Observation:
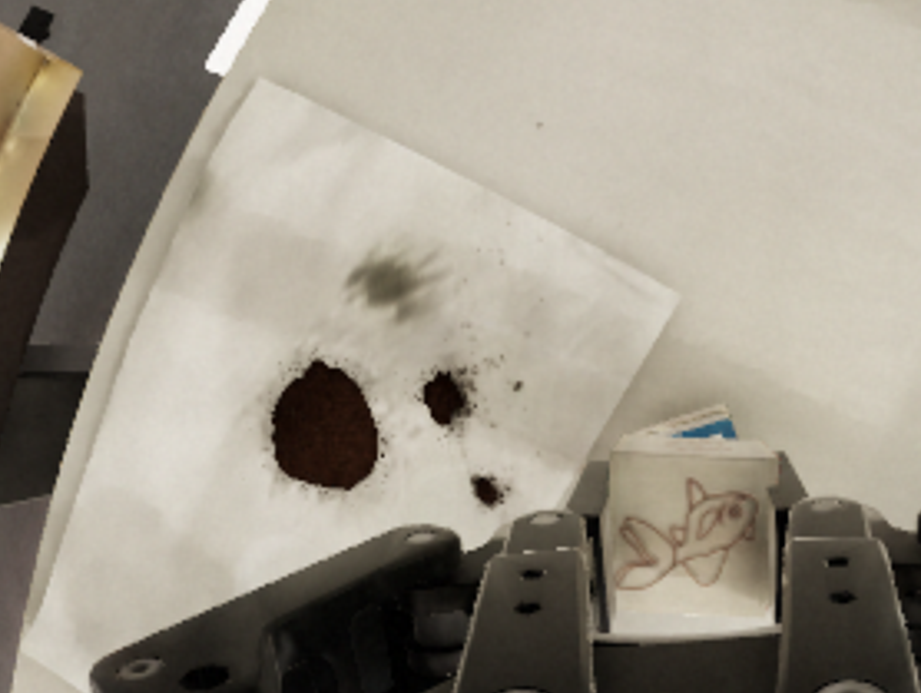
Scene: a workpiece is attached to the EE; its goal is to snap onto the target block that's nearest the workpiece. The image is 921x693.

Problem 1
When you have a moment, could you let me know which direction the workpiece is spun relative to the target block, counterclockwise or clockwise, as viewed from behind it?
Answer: Clockwise
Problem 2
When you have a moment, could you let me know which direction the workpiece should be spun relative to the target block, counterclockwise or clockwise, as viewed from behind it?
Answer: Counterclockwise
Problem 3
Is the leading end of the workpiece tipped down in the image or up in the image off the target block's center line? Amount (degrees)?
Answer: up, 1°
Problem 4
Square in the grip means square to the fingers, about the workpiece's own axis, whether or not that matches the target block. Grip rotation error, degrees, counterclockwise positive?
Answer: -6°
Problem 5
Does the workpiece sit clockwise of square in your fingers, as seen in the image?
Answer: Yes
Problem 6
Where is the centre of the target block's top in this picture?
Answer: [689, 492]
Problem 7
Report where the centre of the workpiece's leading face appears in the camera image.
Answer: [689, 505]
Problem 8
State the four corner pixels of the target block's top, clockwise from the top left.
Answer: [612, 453], [731, 416], [765, 531], [647, 566]
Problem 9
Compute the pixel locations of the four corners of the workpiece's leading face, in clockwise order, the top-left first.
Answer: [623, 433], [762, 440], [752, 573], [617, 566]
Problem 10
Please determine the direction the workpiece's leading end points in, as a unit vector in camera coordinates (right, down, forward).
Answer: [0.13, -0.08, 0.99]
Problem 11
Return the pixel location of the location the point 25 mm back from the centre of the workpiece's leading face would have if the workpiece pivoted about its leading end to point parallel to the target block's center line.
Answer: [689, 529]
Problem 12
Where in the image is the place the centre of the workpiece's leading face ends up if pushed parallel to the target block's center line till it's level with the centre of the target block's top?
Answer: [689, 492]
